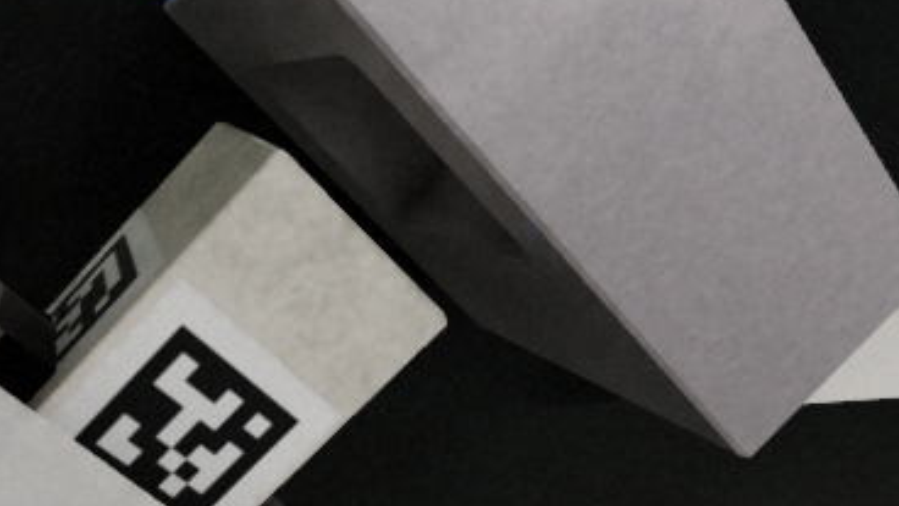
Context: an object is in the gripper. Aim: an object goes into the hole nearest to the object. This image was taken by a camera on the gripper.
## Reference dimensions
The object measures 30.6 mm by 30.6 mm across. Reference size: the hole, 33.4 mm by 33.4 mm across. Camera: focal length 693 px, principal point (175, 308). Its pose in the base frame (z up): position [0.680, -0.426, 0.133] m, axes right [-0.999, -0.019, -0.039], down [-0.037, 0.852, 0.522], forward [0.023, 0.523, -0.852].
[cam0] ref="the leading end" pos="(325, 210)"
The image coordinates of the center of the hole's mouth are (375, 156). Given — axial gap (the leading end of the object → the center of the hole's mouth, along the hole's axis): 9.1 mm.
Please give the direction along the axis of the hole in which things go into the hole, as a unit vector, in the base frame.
[-0.63, -0.70, -0.34]
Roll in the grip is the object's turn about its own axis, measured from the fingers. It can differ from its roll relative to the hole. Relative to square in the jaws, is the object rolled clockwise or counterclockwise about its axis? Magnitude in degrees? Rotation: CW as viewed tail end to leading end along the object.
Clockwise, 1 degree
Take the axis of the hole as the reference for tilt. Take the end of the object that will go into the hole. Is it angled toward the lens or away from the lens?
Toward the lens
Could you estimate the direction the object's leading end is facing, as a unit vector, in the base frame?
[-0.65, -0.71, -0.26]
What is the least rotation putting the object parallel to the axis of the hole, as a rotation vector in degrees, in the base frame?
[3, -3, 1]
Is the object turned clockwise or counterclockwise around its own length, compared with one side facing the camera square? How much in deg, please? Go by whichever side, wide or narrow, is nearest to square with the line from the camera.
Clockwise, 24 degrees
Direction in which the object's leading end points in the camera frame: [0.68, -0.72, -0.16]
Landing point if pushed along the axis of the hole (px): (373, 155)
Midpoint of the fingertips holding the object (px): (99, 423)
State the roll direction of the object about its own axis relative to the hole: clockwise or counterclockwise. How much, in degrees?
Clockwise, 1 degree
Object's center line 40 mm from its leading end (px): (119, 425)
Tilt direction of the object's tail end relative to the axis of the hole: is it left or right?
Left
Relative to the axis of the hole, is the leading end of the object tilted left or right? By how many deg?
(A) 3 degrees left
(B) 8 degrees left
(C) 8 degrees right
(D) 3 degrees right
D
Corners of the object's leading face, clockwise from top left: (219, 117), (281, 146), (453, 322), (353, 251)
